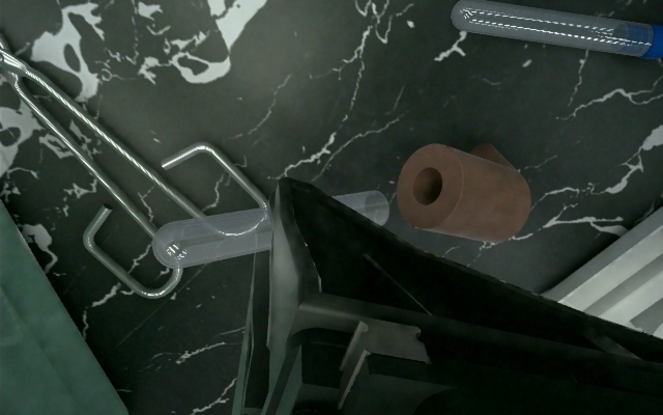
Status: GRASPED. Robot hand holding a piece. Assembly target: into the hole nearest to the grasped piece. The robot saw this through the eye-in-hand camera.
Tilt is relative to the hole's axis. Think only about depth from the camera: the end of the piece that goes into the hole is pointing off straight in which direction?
Away from the camera

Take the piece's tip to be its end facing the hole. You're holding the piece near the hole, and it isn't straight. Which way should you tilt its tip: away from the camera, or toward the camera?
toward

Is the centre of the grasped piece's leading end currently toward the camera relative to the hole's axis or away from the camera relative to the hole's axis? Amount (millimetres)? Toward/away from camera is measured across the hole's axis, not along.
away, 6.3 mm

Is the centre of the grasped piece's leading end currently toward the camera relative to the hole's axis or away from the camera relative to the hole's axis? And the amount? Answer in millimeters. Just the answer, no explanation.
away, 6.3 mm

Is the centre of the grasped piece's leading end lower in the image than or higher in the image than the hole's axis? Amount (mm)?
lower, 11.3 mm

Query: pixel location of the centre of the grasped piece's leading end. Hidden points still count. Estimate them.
(375, 208)

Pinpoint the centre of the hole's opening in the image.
(427, 186)

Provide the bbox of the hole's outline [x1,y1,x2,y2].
[413, 167, 442, 205]

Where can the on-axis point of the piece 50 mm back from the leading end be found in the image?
(249, 231)

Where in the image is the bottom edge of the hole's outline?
(422, 204)

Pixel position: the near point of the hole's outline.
(441, 189)

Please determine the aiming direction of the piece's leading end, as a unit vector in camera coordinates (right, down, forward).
[0.75, -0.13, 0.65]

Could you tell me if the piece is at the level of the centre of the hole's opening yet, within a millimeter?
no

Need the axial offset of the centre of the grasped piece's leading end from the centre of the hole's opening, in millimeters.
14.9 mm

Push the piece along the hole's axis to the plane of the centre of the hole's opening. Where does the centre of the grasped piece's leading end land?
(406, 214)
